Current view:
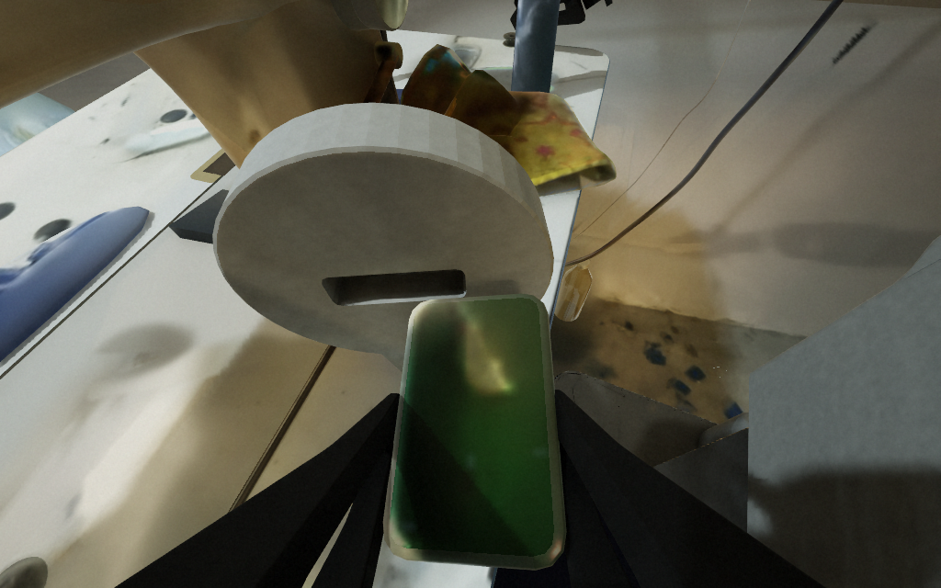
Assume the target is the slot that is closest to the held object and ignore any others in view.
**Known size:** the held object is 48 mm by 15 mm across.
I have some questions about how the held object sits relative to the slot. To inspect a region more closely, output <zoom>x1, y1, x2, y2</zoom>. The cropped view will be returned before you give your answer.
<zoom>170, 58, 700, 588</zoom>
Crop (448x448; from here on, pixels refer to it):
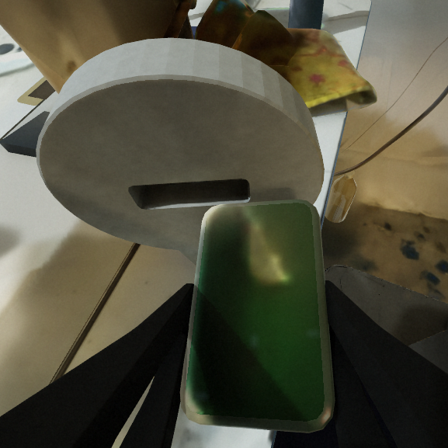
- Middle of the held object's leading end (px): (261, 207)
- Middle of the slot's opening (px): (191, 195)
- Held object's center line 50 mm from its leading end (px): (257, 335)
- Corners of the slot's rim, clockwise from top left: (125, 186), (249, 178), (250, 202), (140, 210)
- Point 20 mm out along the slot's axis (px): (188, 235)
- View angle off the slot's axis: 55°
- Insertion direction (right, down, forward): [-0.06, -0.82, 0.57]
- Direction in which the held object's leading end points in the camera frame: [0.03, -0.87, 0.49]
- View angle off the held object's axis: 62°
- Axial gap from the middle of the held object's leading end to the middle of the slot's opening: 8.6 mm
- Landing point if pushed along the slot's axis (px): (259, 191)
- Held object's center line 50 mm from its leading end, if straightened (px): (272, 333)
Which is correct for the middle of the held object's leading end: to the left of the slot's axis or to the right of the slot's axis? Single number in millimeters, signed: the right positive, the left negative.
29.9
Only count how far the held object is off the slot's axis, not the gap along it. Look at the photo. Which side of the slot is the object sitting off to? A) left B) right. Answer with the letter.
B
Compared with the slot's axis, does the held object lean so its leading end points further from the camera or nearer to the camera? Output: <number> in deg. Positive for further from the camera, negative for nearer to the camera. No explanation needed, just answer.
-5
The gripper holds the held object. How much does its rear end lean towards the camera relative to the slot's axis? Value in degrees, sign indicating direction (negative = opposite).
-5
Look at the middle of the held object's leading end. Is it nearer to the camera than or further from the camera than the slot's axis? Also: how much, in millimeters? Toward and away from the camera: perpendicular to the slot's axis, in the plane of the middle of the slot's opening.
Nearer, 2.5 mm
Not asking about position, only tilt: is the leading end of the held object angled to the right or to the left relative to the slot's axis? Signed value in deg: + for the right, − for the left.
5
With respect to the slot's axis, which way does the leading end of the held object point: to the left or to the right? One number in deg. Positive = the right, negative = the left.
5
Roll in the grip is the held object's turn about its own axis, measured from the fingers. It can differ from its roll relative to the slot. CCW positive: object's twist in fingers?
+10°
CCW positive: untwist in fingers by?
-10°
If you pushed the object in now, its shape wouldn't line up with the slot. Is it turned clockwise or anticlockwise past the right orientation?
It's turned anticlockwise past it.
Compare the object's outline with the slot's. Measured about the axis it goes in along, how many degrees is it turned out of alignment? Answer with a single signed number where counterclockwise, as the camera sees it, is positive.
+10 degrees
